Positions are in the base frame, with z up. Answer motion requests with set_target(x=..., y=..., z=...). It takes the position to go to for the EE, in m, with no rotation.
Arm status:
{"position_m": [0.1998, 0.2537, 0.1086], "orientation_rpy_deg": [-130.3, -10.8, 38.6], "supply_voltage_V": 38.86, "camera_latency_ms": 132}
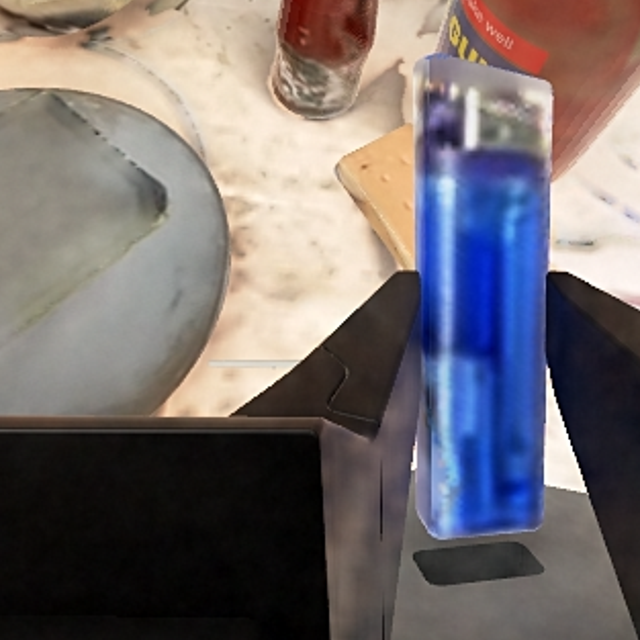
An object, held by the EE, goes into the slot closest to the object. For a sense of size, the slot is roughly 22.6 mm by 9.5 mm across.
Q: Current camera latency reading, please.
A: 132 ms
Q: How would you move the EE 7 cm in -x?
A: set_target(x=0.1298, y=0.2537, z=0.1086)
